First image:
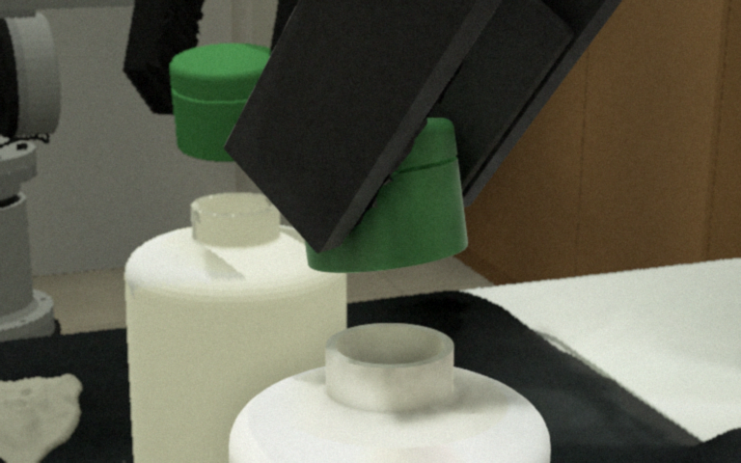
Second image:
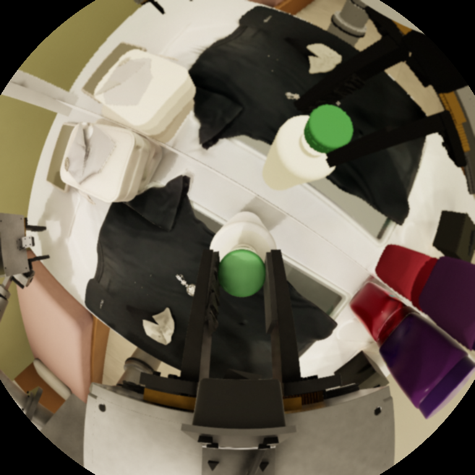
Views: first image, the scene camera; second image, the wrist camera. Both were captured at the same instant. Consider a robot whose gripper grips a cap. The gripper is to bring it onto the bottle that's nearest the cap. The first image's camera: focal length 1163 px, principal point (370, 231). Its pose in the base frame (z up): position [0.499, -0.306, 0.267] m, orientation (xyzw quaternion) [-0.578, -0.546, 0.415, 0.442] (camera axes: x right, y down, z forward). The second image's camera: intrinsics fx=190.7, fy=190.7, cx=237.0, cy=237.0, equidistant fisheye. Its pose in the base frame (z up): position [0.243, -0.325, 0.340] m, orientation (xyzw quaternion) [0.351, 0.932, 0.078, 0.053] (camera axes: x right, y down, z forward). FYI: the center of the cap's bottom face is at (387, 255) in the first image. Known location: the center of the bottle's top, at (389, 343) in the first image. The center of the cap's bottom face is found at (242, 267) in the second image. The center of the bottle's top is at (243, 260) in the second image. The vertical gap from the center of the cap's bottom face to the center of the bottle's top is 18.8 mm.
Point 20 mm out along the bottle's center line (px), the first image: (390, 249)
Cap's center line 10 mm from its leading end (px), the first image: (381, 205)
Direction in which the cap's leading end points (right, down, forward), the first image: [0.13, 0.98, 0.15]
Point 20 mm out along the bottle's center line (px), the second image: (242, 268)
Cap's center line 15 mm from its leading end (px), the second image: (241, 271)
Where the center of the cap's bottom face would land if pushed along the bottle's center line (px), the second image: (242, 260)
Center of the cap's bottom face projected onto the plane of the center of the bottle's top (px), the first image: (387, 344)
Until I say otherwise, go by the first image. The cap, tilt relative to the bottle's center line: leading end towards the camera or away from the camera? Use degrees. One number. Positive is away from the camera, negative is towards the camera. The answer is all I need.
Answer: -7
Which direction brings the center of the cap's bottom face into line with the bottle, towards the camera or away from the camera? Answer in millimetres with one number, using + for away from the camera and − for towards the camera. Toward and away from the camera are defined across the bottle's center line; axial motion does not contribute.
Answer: 0.2
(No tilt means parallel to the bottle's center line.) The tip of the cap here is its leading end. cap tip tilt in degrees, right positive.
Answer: 8
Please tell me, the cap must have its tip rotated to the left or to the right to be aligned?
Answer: To the left.
